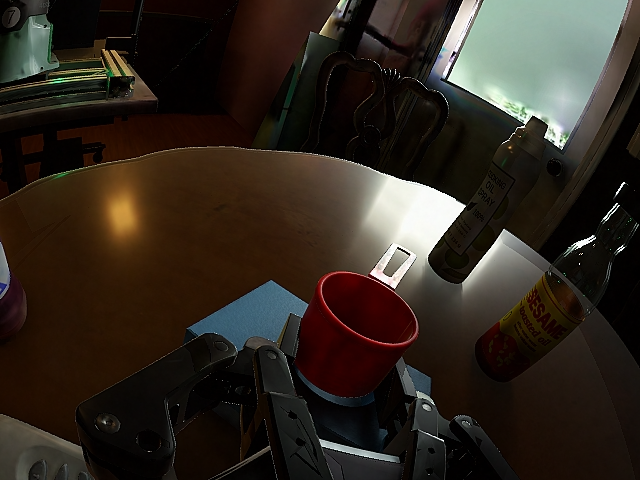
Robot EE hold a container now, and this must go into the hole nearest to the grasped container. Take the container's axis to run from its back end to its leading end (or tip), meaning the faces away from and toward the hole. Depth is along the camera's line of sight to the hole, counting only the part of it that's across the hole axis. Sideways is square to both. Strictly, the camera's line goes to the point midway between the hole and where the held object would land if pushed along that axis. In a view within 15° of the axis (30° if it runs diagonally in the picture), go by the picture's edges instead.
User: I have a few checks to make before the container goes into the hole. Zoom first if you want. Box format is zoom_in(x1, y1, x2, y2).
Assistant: zoom_in(230, 250, 460, 480)
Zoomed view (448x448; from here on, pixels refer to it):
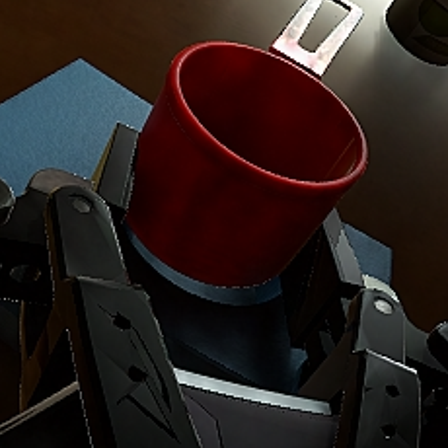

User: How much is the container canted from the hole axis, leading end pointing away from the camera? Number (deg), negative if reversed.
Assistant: 6

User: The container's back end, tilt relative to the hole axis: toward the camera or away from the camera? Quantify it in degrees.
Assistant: Toward, 6 degrees

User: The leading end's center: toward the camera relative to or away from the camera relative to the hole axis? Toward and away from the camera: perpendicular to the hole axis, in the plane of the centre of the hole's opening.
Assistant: Toward

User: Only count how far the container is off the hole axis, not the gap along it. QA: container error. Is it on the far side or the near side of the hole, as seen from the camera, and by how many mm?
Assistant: Near side, 7.5 mm

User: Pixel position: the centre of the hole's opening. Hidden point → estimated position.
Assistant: [209, 226]

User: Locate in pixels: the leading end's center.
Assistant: [209, 210]

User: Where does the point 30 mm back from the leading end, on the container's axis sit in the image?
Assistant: [261, 127]

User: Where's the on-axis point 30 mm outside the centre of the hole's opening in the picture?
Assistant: [263, 148]

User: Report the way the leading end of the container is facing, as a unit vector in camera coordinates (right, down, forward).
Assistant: [-0.37, 0.84, 0.40]

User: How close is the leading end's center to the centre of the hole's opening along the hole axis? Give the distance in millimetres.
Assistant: 9.9 mm

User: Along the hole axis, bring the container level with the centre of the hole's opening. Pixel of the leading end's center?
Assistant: [192, 234]

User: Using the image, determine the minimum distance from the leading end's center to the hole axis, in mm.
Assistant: 8.0 mm
